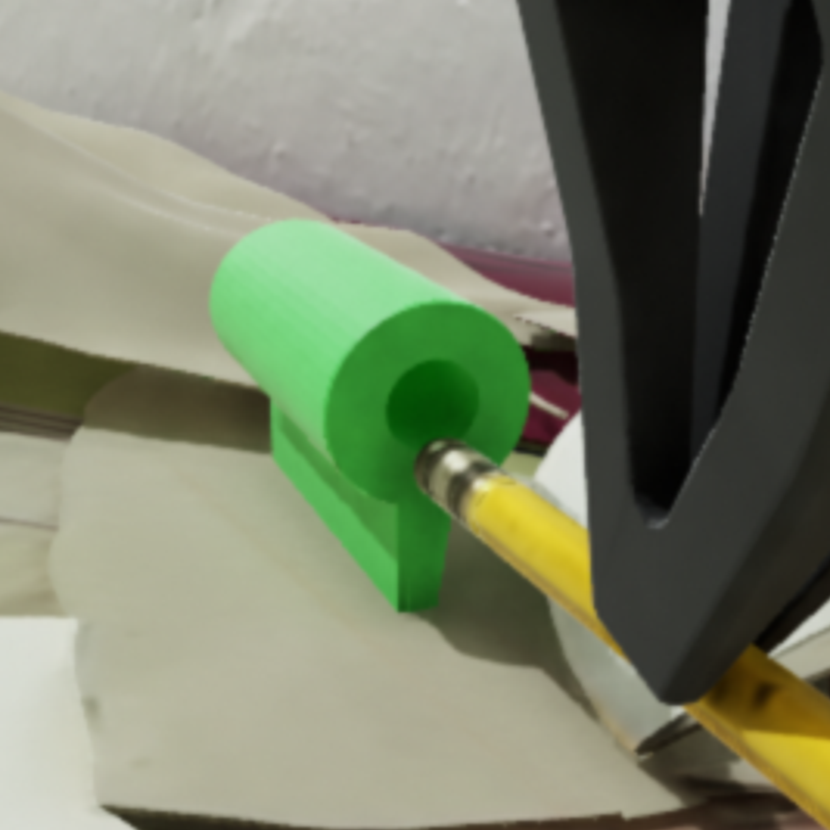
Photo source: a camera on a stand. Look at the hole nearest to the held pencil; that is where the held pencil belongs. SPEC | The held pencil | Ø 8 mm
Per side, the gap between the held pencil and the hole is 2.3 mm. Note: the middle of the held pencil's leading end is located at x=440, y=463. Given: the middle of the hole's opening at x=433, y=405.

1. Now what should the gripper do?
Move the held pencil 7 mm up in the image. Then slide it straight in.
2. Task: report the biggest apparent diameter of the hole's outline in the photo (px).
100
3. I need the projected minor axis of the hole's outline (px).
86
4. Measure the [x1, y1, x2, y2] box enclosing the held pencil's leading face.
[410, 434, 468, 493]
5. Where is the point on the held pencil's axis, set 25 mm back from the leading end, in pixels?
x=527, y=530
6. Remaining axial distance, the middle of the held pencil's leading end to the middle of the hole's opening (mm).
3 mm
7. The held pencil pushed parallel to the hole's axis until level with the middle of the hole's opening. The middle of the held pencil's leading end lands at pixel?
x=432, y=457
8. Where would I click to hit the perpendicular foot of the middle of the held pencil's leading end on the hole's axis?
x=441, y=412
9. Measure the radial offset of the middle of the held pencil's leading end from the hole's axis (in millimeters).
7
